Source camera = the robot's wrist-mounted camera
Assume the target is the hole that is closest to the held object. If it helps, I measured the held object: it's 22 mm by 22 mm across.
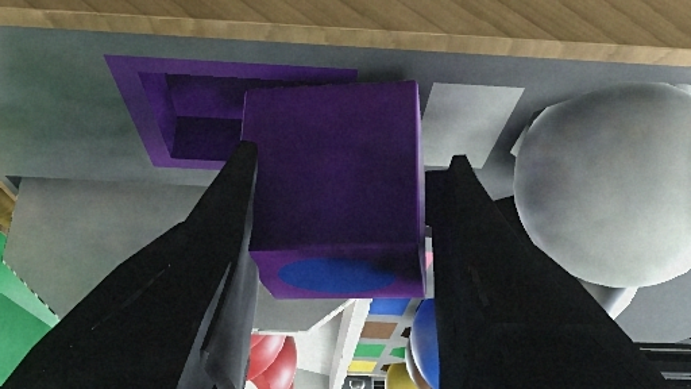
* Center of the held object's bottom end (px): (342, 125)
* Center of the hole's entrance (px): (242, 124)
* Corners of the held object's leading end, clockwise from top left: (244, 86), (417, 77), (424, 157), (282, 163)
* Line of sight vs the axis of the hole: 61°
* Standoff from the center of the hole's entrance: 2 mm
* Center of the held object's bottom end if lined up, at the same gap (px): (240, 136)
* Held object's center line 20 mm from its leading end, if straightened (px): (336, 261)
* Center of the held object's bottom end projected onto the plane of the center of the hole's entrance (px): (342, 112)
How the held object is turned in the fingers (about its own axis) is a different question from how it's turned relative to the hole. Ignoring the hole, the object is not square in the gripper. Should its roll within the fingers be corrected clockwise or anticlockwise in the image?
Clockwise
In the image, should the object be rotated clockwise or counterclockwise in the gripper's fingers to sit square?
clockwise
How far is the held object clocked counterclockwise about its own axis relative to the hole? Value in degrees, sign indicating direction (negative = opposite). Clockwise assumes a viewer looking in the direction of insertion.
12
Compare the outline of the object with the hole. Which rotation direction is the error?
Counterclockwise
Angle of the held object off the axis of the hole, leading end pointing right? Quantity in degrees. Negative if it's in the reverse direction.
0
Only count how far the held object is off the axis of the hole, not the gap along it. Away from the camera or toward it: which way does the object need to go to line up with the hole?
away
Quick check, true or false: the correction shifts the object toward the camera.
False
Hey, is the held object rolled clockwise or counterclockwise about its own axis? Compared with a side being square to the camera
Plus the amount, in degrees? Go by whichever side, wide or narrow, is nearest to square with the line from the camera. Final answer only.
Counterclockwise, 9°
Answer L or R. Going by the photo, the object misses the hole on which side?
R
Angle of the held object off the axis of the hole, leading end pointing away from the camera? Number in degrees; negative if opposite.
0
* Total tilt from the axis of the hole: 0°
